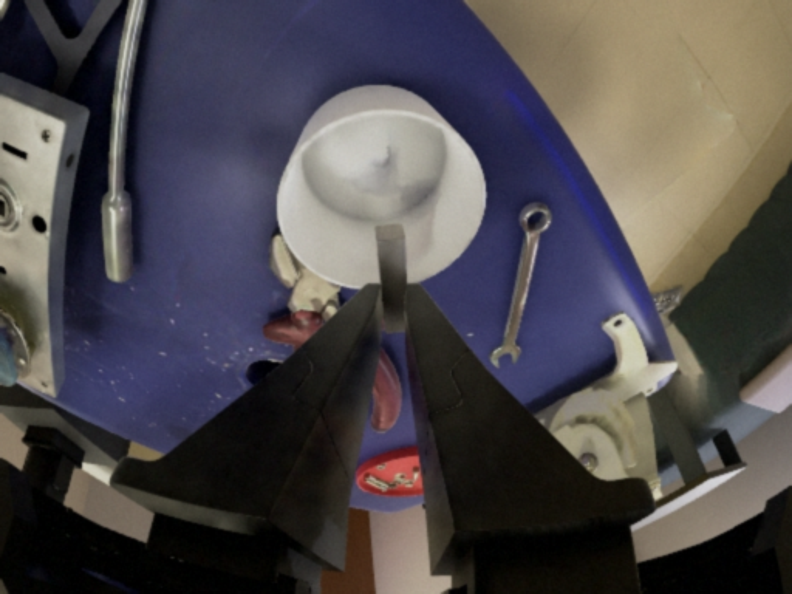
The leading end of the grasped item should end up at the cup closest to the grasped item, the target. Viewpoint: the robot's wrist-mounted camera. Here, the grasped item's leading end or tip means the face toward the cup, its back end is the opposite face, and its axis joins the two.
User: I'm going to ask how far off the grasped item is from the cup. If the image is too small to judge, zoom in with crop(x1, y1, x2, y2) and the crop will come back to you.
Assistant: crop(200, 20, 530, 350)
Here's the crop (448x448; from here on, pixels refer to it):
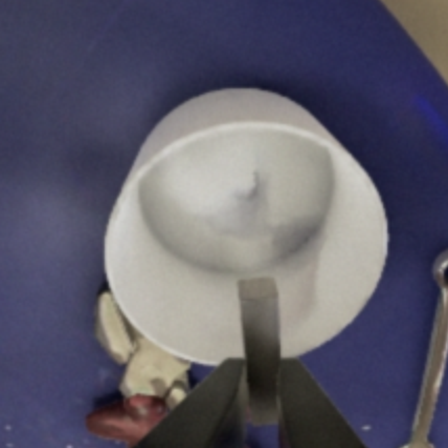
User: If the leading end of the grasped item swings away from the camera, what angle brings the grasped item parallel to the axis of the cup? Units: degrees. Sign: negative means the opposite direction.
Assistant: -1
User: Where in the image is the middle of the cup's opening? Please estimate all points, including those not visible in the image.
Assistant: (248, 261)
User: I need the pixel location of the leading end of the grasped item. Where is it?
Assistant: (260, 345)
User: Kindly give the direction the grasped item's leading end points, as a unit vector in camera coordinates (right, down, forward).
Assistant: [-0.11, -0.67, 0.73]
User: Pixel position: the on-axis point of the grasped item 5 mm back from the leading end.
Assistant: (262, 362)
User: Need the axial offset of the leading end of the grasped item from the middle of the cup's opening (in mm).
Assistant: 24.1
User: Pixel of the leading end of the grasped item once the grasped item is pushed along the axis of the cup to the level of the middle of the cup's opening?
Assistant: (250, 281)
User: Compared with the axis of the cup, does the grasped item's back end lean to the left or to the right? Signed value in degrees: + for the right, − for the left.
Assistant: +1
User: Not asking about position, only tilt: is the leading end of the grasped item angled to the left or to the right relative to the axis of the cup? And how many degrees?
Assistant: 1° left
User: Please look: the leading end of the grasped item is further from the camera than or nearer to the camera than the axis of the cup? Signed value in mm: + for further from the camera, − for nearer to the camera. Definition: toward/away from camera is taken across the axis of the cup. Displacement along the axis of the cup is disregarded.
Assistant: +5.4
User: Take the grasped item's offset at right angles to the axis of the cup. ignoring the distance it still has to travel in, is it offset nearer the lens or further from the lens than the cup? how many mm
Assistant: further from the lens, 5.4 mm
